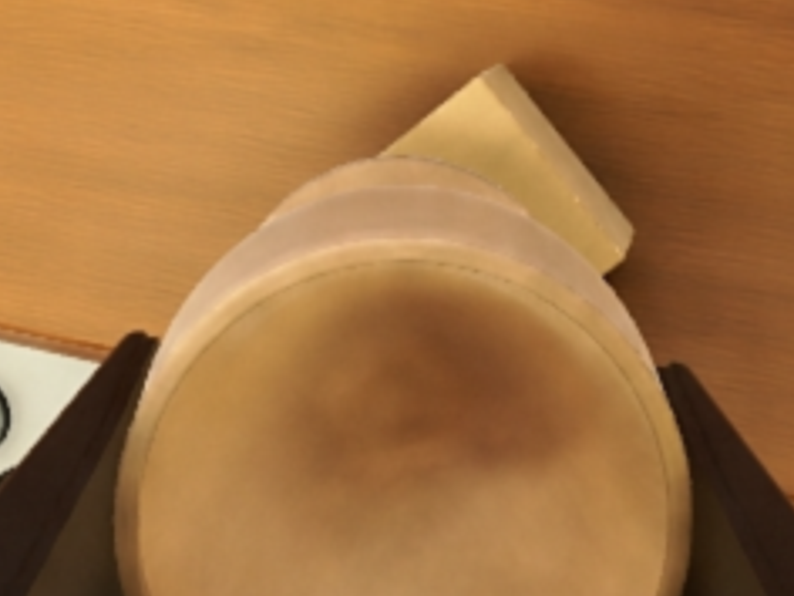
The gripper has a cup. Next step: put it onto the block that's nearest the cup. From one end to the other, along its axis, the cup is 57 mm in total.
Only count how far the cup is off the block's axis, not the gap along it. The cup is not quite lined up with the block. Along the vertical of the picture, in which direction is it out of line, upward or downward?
Downward

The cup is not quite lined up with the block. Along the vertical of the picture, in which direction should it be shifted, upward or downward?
Upward

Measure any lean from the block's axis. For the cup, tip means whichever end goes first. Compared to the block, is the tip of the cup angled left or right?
Left.

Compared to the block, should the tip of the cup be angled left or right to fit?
Right.

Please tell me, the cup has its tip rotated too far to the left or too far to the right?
Too far to the left.

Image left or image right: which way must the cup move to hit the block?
Image right

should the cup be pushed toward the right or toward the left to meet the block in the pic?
toward the right

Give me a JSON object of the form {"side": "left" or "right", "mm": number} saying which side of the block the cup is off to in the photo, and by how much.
{"side": "left", "mm": 6.1}
